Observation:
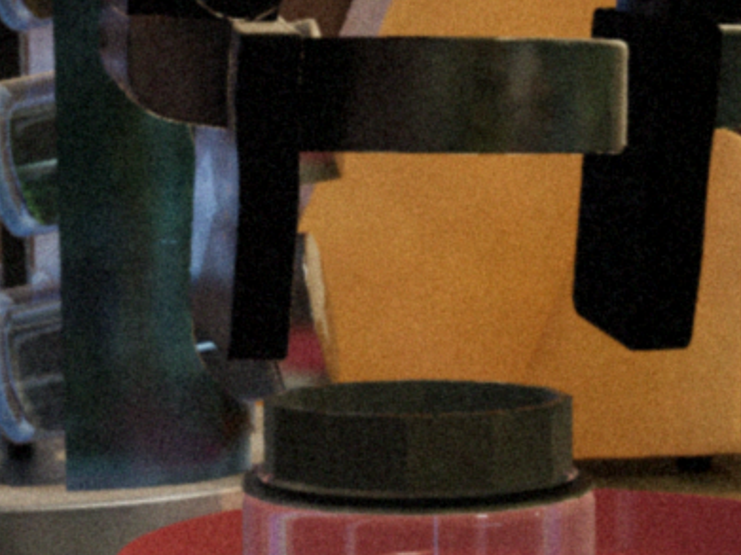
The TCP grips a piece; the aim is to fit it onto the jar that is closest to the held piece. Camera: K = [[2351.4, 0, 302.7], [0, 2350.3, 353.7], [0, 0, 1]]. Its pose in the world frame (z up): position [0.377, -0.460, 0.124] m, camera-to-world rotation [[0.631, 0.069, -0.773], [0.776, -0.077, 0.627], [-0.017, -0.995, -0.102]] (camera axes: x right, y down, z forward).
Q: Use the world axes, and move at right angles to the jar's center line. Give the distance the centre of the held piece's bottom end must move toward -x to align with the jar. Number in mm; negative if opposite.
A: 9.3
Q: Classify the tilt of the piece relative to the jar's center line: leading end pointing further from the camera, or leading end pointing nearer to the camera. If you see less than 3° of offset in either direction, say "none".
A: none
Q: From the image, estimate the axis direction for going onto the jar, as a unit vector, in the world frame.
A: [0.00, 0.00, -1.00]
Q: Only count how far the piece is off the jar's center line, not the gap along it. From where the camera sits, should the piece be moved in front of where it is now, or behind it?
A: behind
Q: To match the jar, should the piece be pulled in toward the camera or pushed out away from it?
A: Pushed out
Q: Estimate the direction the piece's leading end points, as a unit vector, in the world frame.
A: [-0.01, -0.02, -1.00]
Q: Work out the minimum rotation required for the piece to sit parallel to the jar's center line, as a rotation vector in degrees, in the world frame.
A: [1, -1, 0]
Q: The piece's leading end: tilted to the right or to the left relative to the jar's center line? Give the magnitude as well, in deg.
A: 1° left
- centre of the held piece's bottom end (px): (437, 150)
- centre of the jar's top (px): (416, 396)
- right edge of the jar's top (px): (570, 394)
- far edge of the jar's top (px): (416, 378)
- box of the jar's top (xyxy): [264, 379, 569, 416]
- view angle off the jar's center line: 83°
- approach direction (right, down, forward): [0.02, 0.99, 0.10]
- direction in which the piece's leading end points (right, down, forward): [0.00, 0.99, 0.10]
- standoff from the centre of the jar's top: 30.0 mm
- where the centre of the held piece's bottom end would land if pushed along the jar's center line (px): (440, 406)
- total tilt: 1°
